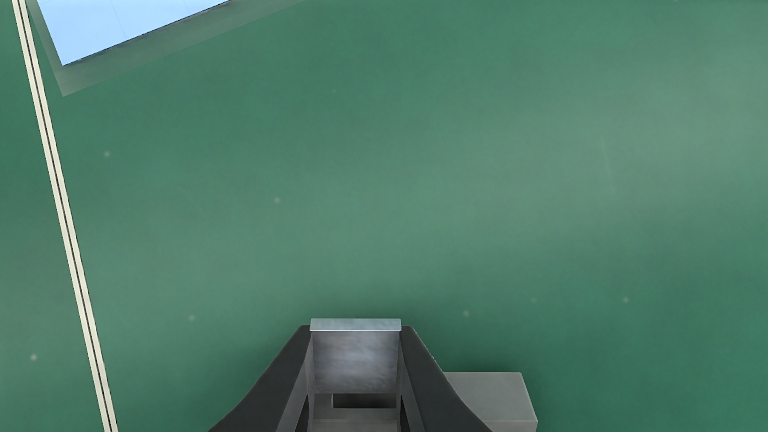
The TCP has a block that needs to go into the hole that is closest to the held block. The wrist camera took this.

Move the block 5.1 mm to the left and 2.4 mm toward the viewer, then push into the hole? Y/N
No. That move goes the wrong way. Move the block 5.1 mm to the right and 2.4 mm toward the viewer. Then guide it straight in.
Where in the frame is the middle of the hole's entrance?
[377, 398]
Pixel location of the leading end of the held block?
[355, 386]
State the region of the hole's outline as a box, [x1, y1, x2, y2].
[330, 388, 424, 408]
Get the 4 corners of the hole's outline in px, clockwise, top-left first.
[332, 388], [422, 389], [424, 408], [330, 408]
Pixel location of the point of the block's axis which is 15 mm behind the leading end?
[355, 340]
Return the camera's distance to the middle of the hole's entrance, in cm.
12.2 cm
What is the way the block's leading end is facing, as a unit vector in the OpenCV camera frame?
[-0.03, 0.86, 0.50]
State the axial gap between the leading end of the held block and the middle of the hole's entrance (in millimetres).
1.2 mm
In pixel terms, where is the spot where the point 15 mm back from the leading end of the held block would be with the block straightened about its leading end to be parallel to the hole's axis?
[355, 338]
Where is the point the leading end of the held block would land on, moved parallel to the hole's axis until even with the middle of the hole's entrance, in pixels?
[356, 390]
